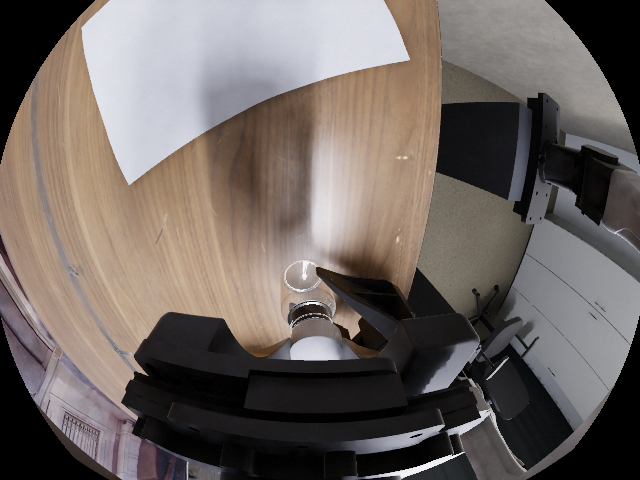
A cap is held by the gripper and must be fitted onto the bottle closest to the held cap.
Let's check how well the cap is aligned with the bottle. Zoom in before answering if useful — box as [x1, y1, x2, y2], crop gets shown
[270, 280, 370, 380]
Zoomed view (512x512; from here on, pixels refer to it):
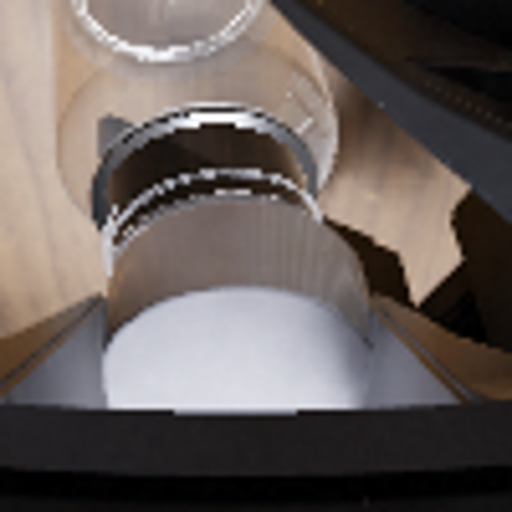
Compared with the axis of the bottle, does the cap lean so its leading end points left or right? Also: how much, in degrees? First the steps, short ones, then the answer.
Leading end at (242, 297)
10 mm back along its center line: (243, 345)
If it were straight, that would be at (253, 350)
The difference has a component of 9.1 px left
At about 7.25 px/mm, that's 9.1 / 7.25 = 1.3 mm
Its tail end leans asin(1.3 / 10) = 7° that way, so its leading end points right
Answer: 7° right
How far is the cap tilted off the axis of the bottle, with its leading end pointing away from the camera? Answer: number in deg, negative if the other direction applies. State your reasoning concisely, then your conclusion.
Leading end at (242, 297)
10 mm back along its center line: (243, 345)
If it were straight, that would be at (253, 350)
The difference has a component of 6.1 px toward the camera
At about 4.1 px/mm, that's 6.1 / 4.1 = 1.5 mm
Its tail end leans asin(1.5 / 10) = 9° that way, so its leading end points away from the camera
Answer: 9
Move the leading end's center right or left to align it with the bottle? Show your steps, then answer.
Leading end at (242, 297), bottle at (220, 276)
Gap along the axis ≈ 4.4 mm
Pushed straight on, it lands at (238, 274)
Its miss has a component of 17.9 px right
Scale that way ≈ 6.8 px/mm
Offset = 17.9 / 6.8 = 2.6 mm
Answer: Left
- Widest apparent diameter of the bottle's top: 224 px
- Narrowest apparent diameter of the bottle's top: 140 px
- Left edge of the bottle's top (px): (109, 294)
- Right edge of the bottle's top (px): (330, 255)
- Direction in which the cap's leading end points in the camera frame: [-0.02, -0.32, 0.95]
